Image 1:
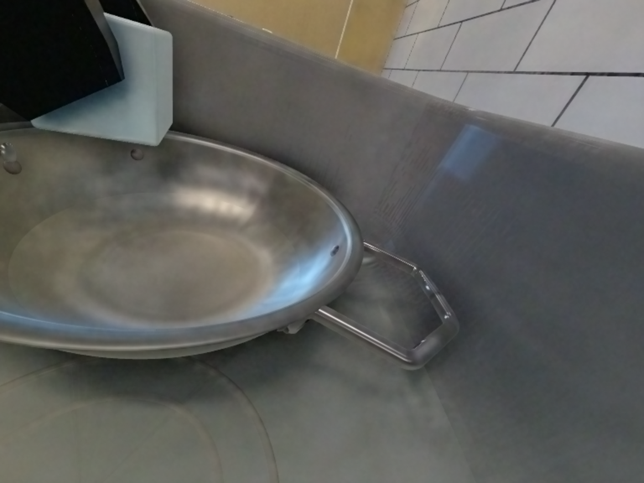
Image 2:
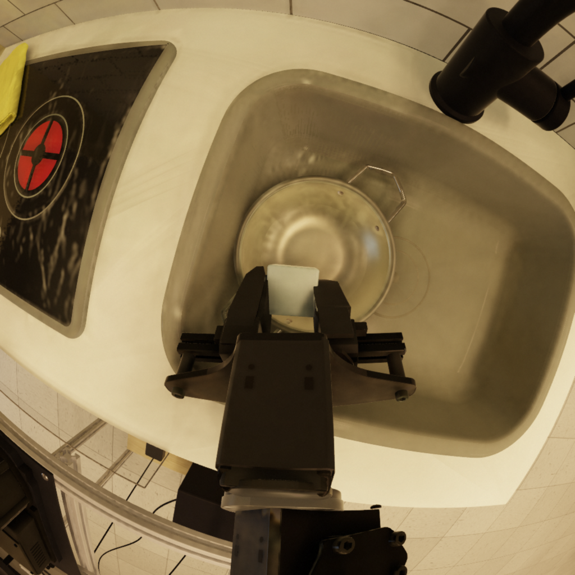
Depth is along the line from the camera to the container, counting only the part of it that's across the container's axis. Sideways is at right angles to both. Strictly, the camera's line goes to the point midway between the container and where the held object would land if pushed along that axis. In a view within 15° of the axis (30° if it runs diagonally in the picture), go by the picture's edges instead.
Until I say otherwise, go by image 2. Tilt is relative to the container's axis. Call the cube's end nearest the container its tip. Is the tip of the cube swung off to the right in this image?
Yes.
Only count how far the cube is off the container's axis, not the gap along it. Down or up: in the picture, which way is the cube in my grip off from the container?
down
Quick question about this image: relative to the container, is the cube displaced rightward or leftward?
It's displaced leftward.
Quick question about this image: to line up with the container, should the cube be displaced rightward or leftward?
It should be displaced rightward.
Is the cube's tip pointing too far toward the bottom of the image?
No
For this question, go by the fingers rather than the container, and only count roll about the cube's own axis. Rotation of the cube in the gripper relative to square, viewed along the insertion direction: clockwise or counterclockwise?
Clockwise
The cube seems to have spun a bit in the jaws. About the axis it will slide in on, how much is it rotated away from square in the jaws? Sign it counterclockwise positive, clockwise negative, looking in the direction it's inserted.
-5°
